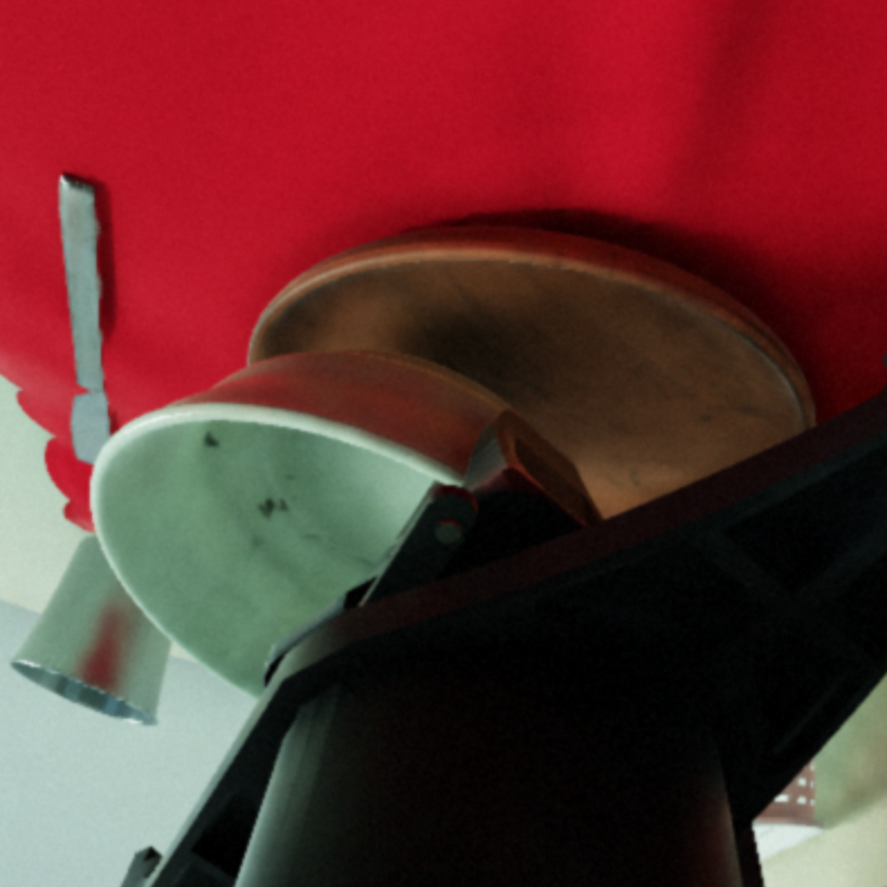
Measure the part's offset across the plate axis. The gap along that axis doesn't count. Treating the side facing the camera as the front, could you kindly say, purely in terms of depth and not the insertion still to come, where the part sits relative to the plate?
Behind it

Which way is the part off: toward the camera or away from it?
Away from the camera, 7.1 mm.

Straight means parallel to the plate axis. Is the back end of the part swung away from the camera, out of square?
No

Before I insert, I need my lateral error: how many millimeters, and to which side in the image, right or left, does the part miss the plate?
28.4 mm, left

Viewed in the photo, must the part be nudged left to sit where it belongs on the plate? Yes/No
No

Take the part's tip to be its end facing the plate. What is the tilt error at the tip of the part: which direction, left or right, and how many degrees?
Right, 7.2°
